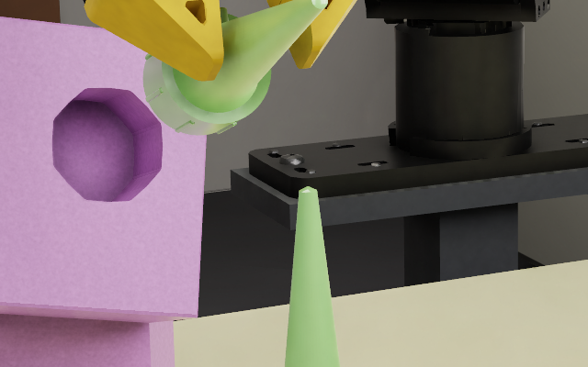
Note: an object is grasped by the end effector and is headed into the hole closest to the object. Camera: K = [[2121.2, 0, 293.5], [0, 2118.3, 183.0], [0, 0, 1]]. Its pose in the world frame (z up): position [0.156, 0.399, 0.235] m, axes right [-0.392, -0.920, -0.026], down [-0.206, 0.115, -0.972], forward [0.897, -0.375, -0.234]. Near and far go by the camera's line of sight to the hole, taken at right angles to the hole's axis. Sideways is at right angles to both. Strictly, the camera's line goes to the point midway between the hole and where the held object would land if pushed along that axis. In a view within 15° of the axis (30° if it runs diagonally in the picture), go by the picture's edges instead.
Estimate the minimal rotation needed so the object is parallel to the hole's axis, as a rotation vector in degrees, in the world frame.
[1, -3, 3]
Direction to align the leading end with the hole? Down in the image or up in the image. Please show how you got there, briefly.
Leading end at [196, 81], hole at [107, 144]
Gap along the axis ≈ 88.6 mm
Pushed straight in, it lands at [102, 120]
Its miss has a component of 24.4 px up in the image
Scale that way ≈ 3.26 px/mm
Offset = 24.4 / 3.26 = 7.5 mm
Answer: Down
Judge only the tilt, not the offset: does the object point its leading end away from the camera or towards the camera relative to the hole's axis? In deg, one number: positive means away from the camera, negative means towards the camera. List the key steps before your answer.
If it were straight, the object would be seen about 21° from end-on
It's seen about 18° from end-on
Its back end leans 21 - 18 = 3° towards the camera, so its leading end points away from the camera
Answer: 3
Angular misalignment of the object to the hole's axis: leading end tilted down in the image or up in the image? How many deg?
Down, 3°
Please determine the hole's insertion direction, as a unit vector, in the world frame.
[0.95, 0.00, -0.30]
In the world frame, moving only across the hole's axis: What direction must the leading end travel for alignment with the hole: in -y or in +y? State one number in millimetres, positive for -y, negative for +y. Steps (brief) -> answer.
Move down in the image ≈ 7.5 mm, along [-0.29, -0.26, -0.92]
Move away from the camera ≈ -1.5 mm, along [0.08, -0.97, 0.24]
y: 7.5 × -0.26 + -1.5 × -0.97 = -0.5 mm
Answer: 0.5
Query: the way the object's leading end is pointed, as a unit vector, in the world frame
[0.94, -0.06, -0.34]
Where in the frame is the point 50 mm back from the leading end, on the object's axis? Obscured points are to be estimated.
[249, 45]
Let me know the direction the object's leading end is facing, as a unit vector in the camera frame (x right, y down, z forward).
[-0.31, 0.13, 0.94]
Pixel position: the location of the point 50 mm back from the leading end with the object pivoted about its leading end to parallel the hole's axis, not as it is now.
[261, 53]
